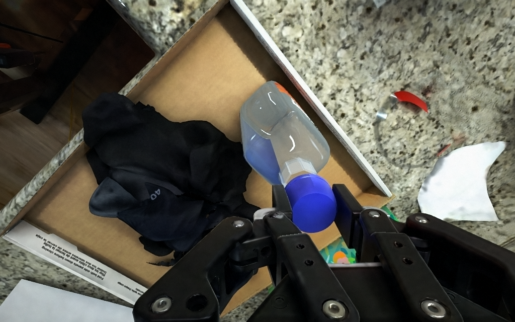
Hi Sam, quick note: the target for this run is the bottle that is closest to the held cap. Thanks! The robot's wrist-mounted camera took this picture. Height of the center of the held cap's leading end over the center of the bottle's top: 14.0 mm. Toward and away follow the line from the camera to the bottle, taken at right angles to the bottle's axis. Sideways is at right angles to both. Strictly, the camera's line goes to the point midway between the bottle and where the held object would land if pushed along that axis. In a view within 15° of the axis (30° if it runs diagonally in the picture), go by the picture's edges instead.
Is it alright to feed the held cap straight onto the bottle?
No. Tilt the held cap's tail end 9° to the far side, pivoting on its leading end. Then guide it straight on.
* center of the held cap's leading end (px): (306, 196)
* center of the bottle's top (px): (301, 185)
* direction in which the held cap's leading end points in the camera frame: [-0.03, -0.32, 0.95]
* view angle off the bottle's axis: 35°
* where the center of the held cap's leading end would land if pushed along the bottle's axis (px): (301, 184)
